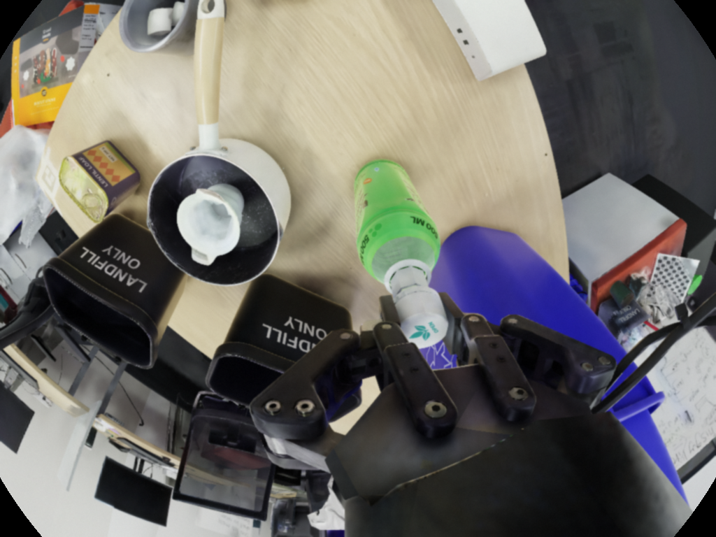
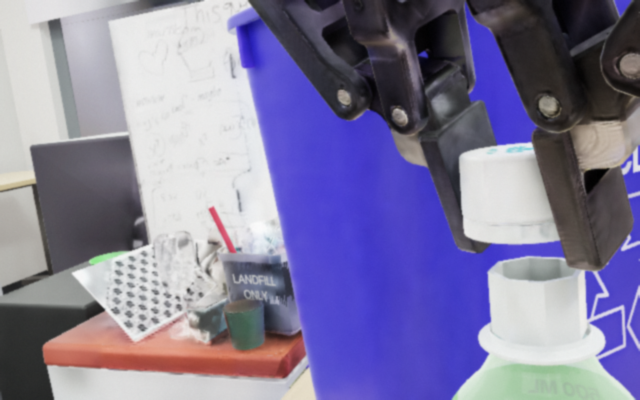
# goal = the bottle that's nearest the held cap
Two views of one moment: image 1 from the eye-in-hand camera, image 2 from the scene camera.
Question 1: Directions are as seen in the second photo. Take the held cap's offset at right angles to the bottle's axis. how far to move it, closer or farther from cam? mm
farther, 5.7 mm

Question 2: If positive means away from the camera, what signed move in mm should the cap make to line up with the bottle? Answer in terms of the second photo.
+5.7 mm

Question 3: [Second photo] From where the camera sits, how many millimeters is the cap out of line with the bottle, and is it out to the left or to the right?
2.3 mm, to the left
